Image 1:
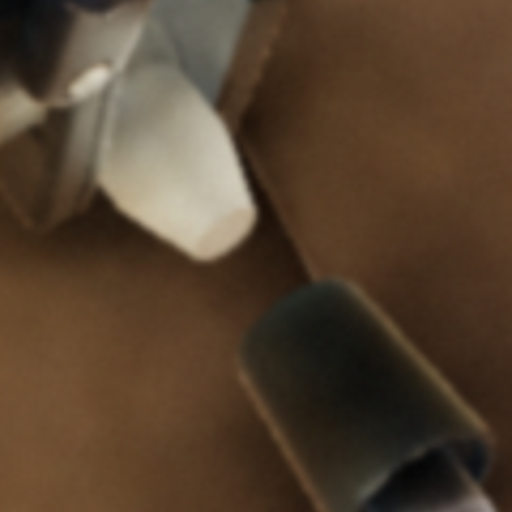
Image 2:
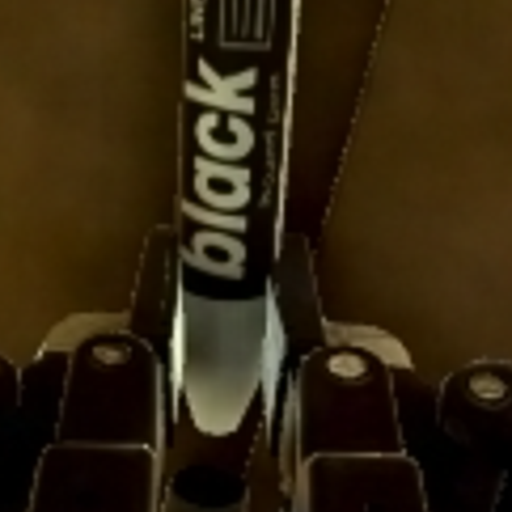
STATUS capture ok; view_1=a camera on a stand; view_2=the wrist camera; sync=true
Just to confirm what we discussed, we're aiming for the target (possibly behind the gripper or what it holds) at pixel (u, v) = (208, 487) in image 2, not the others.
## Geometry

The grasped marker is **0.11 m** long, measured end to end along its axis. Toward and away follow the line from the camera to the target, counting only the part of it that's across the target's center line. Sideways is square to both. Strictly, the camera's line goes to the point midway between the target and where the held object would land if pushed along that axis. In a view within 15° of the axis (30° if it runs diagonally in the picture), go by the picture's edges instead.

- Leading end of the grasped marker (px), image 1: (225, 233)
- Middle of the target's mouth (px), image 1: (297, 330)
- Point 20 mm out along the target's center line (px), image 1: (199, 198)
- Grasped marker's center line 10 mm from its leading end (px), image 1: (172, 167)
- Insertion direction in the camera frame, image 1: [0.52, 0.75, -0.42]
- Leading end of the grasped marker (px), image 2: (216, 422)
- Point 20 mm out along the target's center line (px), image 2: (221, 395)
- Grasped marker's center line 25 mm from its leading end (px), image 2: (224, 299)
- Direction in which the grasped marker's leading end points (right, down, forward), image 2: [-0.04, 0.96, 0.26]
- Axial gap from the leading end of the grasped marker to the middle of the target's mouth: 14.4 mm
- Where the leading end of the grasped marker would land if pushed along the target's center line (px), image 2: (207, 487)
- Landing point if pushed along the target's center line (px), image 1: (297, 330)
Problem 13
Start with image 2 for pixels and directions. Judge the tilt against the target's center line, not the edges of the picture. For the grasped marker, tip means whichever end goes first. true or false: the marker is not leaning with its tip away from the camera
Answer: false
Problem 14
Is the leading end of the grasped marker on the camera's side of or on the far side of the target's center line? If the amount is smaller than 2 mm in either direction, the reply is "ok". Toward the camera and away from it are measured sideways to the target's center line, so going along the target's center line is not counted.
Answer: ok
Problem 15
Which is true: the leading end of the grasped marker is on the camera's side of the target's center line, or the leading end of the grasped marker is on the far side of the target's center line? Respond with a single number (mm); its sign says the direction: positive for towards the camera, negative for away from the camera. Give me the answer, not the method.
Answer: +0.2
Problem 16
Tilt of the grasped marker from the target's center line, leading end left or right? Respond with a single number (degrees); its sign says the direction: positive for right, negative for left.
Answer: +3.8
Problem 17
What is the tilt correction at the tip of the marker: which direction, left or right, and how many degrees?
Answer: Left, 3.8°
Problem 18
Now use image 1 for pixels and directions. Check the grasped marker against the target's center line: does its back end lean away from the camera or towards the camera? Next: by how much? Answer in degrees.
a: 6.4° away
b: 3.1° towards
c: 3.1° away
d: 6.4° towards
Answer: d
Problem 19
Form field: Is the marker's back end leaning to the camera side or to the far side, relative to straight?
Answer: The back end leans 6.4° to the camera side.
